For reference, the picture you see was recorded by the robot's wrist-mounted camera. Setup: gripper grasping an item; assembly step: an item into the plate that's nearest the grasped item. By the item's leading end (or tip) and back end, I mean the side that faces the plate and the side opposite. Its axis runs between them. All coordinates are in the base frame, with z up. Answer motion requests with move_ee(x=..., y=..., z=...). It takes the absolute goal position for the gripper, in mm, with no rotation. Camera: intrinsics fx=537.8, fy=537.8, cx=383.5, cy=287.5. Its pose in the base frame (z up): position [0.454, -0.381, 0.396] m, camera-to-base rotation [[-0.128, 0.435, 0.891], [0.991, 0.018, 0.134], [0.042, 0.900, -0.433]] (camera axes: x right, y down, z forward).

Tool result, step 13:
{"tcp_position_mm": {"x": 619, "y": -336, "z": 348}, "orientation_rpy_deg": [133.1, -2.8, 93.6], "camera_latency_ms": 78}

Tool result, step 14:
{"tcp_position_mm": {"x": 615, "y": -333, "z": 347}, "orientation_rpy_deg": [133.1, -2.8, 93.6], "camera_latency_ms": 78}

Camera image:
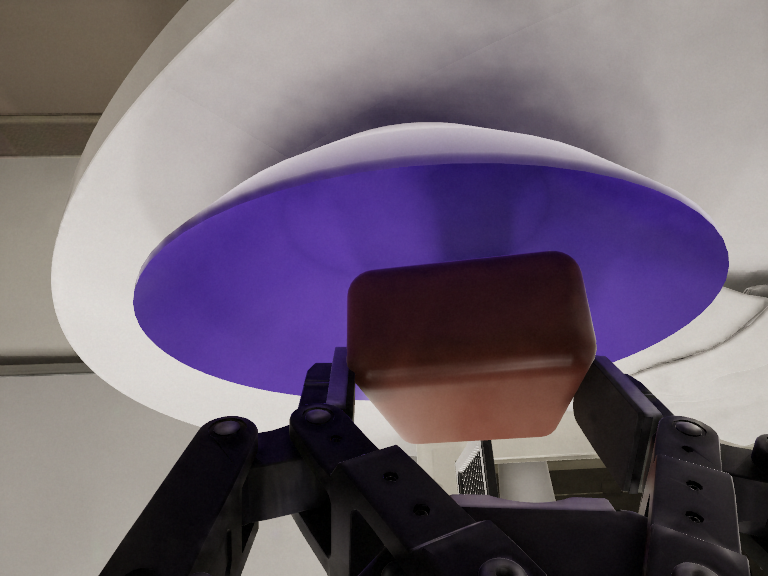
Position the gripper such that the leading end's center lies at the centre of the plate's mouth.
move_ee(x=630, y=-345, z=346)
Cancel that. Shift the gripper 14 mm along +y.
move_ee(x=615, y=-319, z=347)
